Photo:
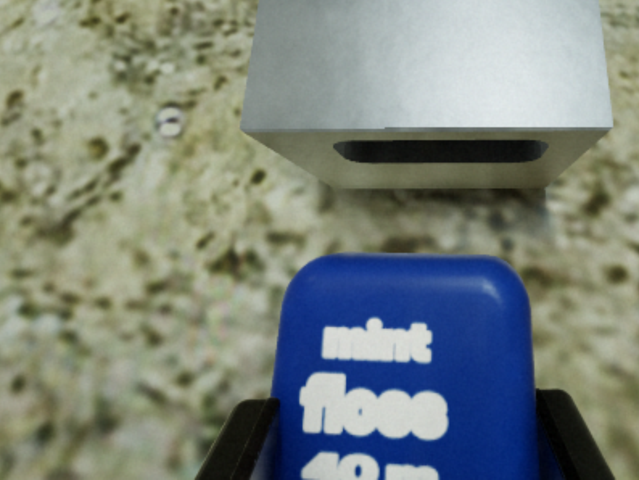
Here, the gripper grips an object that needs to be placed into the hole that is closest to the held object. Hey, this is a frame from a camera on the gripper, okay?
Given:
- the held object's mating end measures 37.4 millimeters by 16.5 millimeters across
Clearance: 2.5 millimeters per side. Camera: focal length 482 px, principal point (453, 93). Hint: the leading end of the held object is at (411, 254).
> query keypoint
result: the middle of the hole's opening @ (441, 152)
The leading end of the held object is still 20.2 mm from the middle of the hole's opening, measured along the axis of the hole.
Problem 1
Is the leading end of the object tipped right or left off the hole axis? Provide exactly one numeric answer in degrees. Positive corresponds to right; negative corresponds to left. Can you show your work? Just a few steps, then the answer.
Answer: Leading end at (411, 254)
20 mm back along its center line: (406, 399)
If it were straight, that would be at (407, 402)
The difference has a component of 1.7 px left
At about 6.96 px/mm, that's 1.7 / 6.96 = 0.2 mm
Its tail end leans asin(0.2 / 20) = 1° that way, so its leading end points right
Final answer: 1
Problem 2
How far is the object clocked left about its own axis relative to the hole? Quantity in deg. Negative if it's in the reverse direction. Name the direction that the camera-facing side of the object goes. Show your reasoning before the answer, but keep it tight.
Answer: Across its leading end, its midline runs from (315, 252) to (510, 256)
Matched to the hole, that would run from (312, 253) to (510, 256)
So it's rolled about 5° left
Final answer: 5
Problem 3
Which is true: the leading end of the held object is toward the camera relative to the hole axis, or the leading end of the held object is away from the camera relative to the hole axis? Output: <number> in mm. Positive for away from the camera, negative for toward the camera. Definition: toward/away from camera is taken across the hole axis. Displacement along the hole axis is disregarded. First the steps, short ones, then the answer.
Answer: Leading end at (411, 254), hole at (441, 152)
Gap along the axis ≈ 20.2 mm
Pushed straight in, it lands at (414, 129)
Its miss has a component of 22.6 px toward the camera
Scale that way ≈ 1.27 px/mm
Offset = 22.6 / 1.27 = 17.8 mm
Final answer: -17.8
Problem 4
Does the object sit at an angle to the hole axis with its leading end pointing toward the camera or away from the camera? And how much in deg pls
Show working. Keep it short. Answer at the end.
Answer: If it were straight, the object would be seen about 89° from end-on
It's seen about 93° from end-on
Its tail end leans 93 - 89 = 4° away from the camera, so its leading end points toward the camera
Final answer: toward, 4 degrees
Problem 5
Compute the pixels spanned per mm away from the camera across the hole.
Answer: 1.1
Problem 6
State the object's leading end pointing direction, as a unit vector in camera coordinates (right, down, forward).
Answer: [0.01, -0.97, 0.26]
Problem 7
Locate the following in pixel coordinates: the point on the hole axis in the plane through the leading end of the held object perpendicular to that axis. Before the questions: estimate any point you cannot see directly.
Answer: (440, 256)
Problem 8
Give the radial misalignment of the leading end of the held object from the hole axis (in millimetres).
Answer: 18.5 mm
